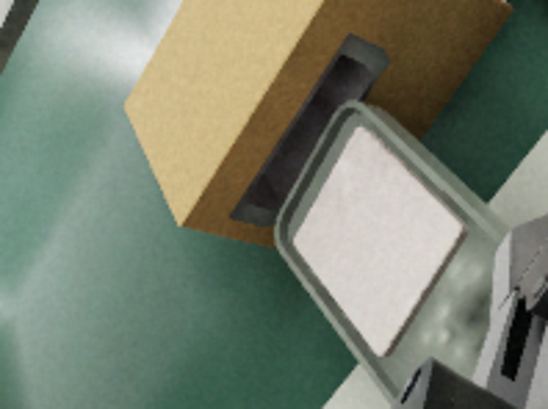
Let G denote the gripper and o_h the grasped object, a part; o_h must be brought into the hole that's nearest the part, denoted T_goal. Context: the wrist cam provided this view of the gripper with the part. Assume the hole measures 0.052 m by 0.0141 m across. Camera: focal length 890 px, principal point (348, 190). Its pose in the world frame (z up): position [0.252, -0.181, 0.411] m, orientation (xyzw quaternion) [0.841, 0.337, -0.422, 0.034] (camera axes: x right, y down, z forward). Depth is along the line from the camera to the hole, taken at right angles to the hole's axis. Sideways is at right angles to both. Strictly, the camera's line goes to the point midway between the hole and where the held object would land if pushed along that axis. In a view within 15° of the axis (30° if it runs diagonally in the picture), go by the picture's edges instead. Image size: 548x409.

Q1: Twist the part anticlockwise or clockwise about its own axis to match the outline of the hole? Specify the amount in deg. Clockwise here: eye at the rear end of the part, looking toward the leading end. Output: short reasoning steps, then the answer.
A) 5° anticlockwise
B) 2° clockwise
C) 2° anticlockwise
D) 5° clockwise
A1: Across its leading end, its midline runs from (288, 225) to (354, 106)
Matched to the hole, that would run from (286, 225) to (356, 107)
So it's rolled about 2° anticlockwise
Answer: B

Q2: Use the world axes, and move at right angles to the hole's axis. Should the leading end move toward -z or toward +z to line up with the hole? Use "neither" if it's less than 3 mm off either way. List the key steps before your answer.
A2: Move to the right ≈ 2.3 mm, along [0.00, 0.88, -0.48]
Move away from the viewer ≈ -10.7 mm, along [0.00, -0.48, -0.88]
z: 2.3 × -0.48 + -10.7 × -0.88 = 8.3 mm
Answer: +z

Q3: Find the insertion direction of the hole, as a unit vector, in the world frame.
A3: [-1.00, 0.00, 0.00]

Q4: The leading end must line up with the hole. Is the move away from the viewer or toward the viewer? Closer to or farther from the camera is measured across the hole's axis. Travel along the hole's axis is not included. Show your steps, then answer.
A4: Leading end at (320, 167), hole at (309, 137)
Gap along the axis ≈ 1.5 mm
Pushed straight in, it lands at (318, 164)
Its miss has a component of 27.2 px away from the viewer
Scale that way ≈ 2.55 px/mm
Offset = 27.2 / 2.55 = 10.7 mm
Answer: toward

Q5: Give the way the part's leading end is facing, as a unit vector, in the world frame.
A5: [-1.00, -0.08, 0.02]

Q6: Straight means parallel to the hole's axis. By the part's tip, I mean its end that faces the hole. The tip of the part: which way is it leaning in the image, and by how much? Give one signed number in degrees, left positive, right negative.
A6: 5°

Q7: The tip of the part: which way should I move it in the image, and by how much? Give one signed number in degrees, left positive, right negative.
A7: -5°

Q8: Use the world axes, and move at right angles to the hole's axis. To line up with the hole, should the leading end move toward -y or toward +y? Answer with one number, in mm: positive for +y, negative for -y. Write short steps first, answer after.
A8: Move to the right ≈ 2.3 mm, along [0.00, 0.88, -0.48]
Move away from the viewer ≈ -10.7 mm, along [0.00, -0.48, -0.88]
y: 2.3 × 0.88 + -10.7 × -0.48 = 7.2 mm
Answer: 7.2

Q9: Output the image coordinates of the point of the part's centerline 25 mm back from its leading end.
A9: (362, 215)

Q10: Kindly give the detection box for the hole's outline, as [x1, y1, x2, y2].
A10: [248, 53, 371, 209]

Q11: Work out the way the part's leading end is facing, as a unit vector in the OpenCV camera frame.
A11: [-0.48, -0.53, 0.70]

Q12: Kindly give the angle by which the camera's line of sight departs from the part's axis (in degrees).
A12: 43°

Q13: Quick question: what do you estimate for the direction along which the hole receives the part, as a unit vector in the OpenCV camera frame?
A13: [-0.42, -0.60, 0.69]

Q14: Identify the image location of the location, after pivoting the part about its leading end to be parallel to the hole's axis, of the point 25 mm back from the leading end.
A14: (357, 221)

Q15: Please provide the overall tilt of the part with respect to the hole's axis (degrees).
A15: 5°
